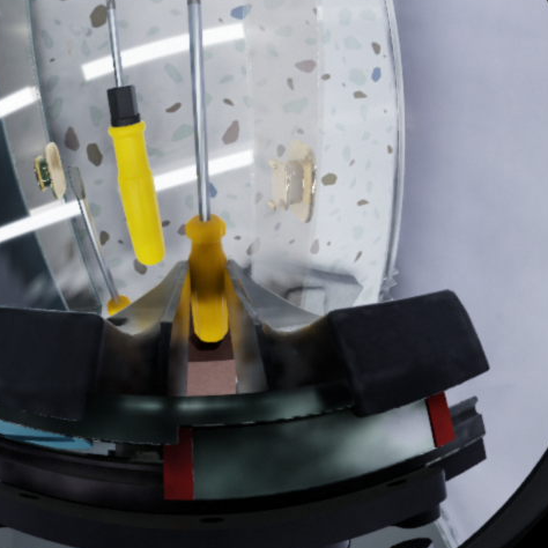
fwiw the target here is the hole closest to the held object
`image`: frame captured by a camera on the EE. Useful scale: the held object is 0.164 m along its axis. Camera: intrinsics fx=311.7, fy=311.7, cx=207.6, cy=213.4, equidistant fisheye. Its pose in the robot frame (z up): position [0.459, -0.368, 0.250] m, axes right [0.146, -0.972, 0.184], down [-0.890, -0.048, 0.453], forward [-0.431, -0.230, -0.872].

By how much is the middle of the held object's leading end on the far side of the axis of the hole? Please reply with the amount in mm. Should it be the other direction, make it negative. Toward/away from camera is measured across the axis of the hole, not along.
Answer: -2.5
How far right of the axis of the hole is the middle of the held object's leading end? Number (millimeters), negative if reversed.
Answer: 2.6
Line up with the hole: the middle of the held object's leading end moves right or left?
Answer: Left
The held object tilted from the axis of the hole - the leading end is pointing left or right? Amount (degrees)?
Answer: 0°
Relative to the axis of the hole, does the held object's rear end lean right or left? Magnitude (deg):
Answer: 0°
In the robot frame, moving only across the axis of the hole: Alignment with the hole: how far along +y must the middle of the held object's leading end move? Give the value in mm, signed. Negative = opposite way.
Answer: 2.2
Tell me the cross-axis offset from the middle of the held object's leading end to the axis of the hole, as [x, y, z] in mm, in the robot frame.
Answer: [-0.4, 2.2, -2.9]
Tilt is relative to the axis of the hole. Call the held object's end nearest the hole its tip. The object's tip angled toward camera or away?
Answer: toward
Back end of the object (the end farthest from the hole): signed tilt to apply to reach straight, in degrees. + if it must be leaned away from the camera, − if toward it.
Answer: -3°
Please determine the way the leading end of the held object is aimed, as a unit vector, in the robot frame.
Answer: [-0.98, -0.18, 0.05]
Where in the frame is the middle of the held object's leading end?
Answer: (211, 332)
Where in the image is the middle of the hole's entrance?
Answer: (206, 338)
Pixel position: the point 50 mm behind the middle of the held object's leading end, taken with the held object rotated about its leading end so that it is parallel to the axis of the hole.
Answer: (206, 258)
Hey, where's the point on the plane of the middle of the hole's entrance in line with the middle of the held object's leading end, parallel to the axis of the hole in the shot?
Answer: (211, 341)
